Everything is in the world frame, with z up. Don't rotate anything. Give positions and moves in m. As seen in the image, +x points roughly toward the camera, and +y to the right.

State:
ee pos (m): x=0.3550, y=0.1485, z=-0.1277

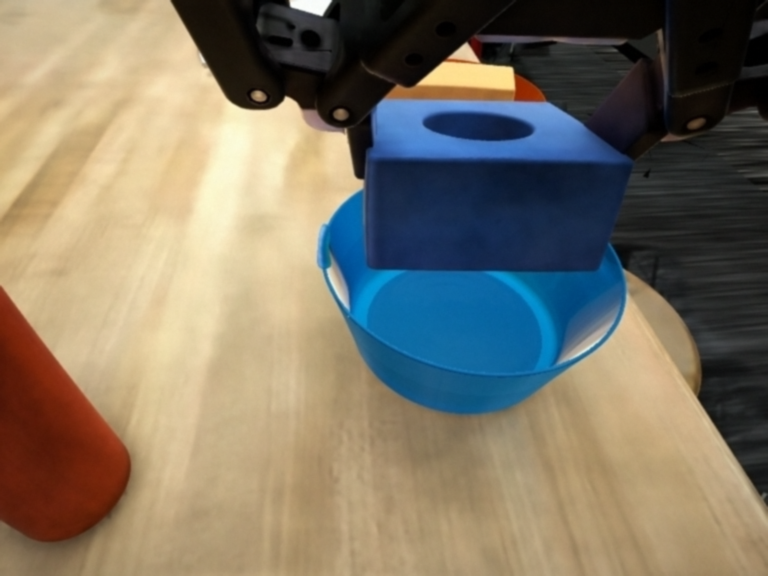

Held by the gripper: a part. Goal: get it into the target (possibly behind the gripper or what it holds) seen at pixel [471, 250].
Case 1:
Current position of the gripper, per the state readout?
x=0.3550, y=0.1485, z=-0.1277
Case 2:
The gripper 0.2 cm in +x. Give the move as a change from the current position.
x=0.0020, y=0.0000, z=0.0000
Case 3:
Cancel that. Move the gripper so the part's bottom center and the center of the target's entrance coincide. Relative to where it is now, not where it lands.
x=0.0022, y=0.0056, z=-0.0116
